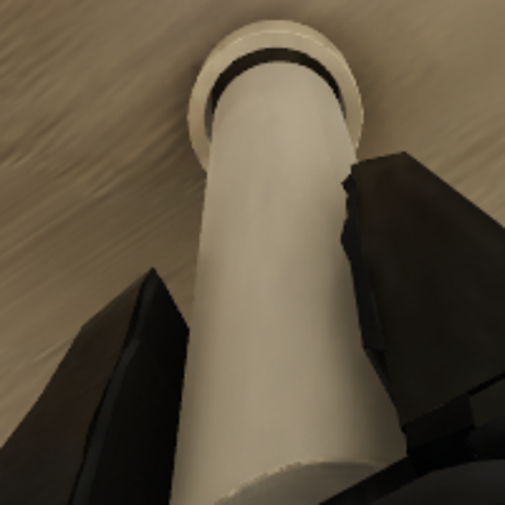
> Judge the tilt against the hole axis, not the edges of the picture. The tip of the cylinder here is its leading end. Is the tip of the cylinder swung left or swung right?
It's swung left.
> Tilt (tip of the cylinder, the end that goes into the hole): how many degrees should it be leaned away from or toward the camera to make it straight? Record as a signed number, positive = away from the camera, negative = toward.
7.3°
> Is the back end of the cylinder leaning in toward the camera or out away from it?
away
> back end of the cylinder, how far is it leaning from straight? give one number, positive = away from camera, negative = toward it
+7.3°
